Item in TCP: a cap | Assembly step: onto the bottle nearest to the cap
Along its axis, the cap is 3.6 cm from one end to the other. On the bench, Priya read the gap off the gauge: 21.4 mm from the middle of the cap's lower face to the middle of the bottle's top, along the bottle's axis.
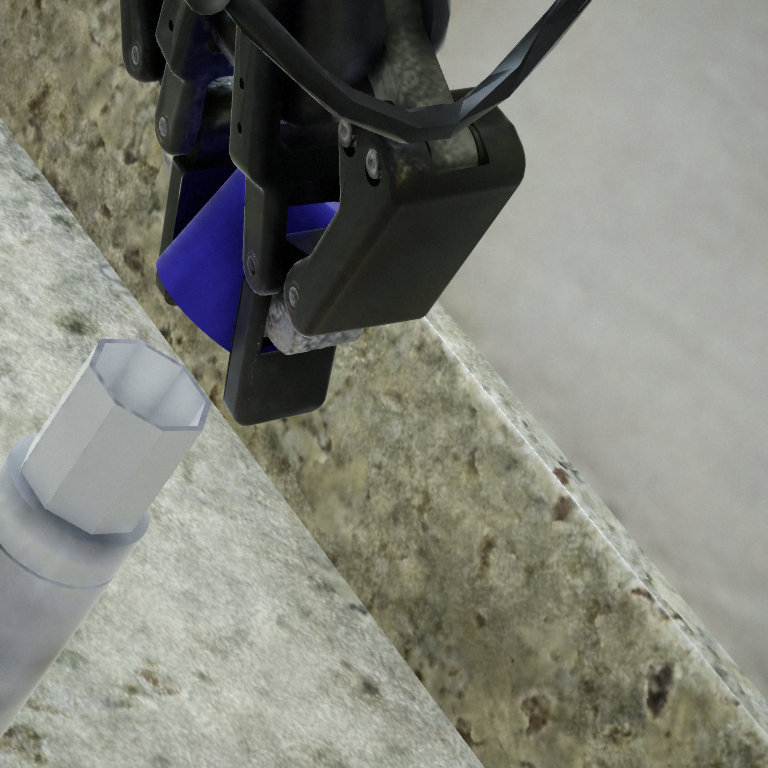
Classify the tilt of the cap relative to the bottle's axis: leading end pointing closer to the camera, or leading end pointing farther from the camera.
closer

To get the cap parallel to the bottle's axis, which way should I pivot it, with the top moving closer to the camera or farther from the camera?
closer

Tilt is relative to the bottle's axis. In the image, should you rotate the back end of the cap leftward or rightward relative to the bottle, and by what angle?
Leftward, 7°

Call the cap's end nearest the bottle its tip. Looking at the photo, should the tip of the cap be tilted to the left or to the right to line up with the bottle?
To the right.

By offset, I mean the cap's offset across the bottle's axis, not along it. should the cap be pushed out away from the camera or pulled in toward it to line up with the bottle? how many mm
pulled in toward the camera, 5.8 mm

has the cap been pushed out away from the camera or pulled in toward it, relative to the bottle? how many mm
pushed out away from the camera, 5.8 mm

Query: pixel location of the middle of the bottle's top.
(151, 384)

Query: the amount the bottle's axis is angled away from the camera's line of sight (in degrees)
59

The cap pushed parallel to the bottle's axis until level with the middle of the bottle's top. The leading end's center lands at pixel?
(174, 383)

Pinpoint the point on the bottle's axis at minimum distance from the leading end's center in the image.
(199, 312)

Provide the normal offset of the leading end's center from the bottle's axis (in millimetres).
7.1
